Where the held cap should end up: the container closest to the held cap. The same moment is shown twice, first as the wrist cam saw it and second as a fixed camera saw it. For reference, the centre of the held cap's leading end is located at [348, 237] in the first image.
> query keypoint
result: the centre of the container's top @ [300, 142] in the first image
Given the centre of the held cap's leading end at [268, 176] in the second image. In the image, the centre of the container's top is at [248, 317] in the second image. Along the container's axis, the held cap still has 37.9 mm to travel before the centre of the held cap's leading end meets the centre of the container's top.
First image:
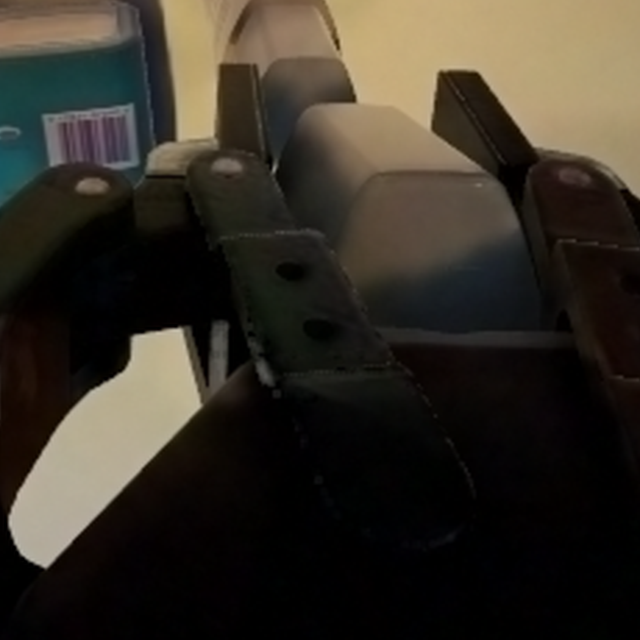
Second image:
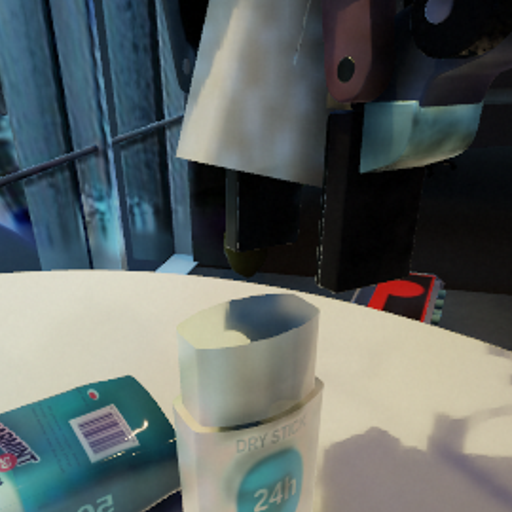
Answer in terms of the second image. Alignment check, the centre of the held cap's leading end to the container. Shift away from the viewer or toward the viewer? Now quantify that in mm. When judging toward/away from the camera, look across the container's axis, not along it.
2.2 mm toward
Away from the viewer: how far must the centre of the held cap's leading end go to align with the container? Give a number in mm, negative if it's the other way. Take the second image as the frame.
-2.2
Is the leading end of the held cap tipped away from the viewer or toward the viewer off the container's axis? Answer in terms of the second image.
toward
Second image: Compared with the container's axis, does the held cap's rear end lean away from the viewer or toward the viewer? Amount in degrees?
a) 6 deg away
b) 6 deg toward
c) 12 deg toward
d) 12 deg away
d
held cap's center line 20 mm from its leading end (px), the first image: [378, 283]
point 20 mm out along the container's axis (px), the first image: [319, 199]
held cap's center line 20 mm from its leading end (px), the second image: [293, 87]
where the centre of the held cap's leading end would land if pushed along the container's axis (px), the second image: [267, 314]
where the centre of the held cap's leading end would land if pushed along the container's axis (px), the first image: [307, 119]
